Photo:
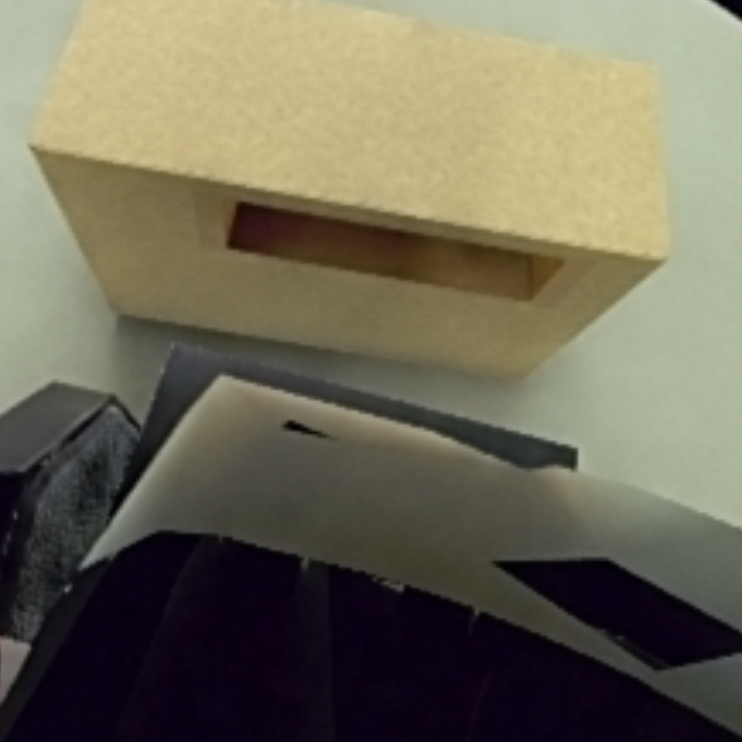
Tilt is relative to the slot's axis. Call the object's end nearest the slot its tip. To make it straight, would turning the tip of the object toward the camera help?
Yes
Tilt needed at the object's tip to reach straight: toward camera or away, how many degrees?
Toward, 4°
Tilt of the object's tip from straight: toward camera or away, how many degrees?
Away, 4°
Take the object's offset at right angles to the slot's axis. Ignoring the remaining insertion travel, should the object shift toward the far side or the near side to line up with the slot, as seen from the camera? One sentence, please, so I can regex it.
It should shift toward the far side.
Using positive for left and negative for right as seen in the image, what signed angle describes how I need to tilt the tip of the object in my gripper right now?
4°
